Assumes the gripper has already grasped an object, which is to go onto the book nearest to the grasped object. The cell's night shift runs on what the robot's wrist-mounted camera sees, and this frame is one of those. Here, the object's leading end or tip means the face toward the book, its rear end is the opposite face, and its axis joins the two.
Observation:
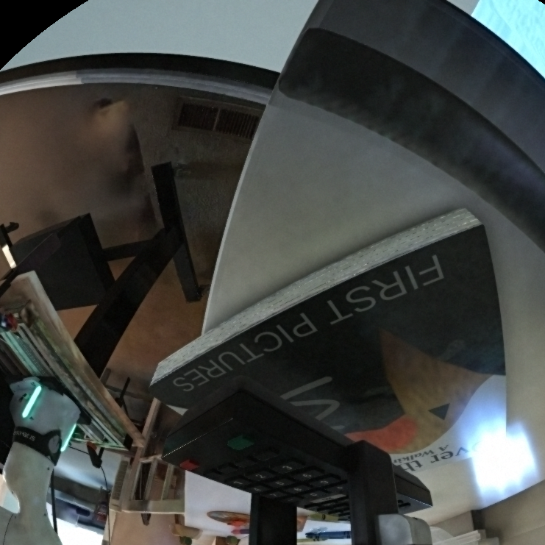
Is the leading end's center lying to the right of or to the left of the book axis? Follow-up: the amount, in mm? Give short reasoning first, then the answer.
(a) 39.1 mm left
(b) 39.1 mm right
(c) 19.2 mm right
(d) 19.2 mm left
Leading end at [328, 455], book at [365, 429]
Gap along the axis ≈ 26.0 mm
Pushed straight on, it lands at [326, 406]
Its miss has a component of 37.0 px left
Scale that way ≈ 1.93 px/mm
Offset = 37.0 / 1.93 = 19.2 mm
Answer: d
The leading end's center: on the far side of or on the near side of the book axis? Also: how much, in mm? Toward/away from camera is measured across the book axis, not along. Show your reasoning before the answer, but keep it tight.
Leading end at [328, 455], book at [365, 429]
Gap along the axis ≈ 26.0 mm
Pushed straight on, it lands at [326, 406]
Its miss has a component of 26.0 px to the near side
Scale that way ≈ 0.99 px/mm
Offset = 26.0 / 0.99 = 26.3 mm
Answer: 26.3 mm to the near side
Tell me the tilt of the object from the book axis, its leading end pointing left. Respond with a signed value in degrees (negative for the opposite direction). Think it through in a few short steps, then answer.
Leading end at [328, 455]
20 mm back along its center line: [329, 499]
If it were straight, that would be at [328, 499]
The difference has a component of 0.7 px right
At about 2.44 px/mm, that's 0.7 / 2.44 = 0.3 mm
Its rear end leans asin(0.3 / 20) = 1° that way, so its leading end points left
Answer: 1
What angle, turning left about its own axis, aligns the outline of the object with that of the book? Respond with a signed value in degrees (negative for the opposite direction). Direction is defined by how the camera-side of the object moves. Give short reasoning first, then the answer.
Across its leading end, its midline runs from [298, 465] to [362, 443]
Matched to the book, that would run from [294, 463] to [365, 445]
So it's rolled about 9° left
Answer: -9
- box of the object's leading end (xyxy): [182, 368, 419, 492]
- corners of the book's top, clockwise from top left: [142, 389], [485, 222], [506, 446], [321, 493]
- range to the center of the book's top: 16.9 cm
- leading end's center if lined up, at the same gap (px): [369, 473]
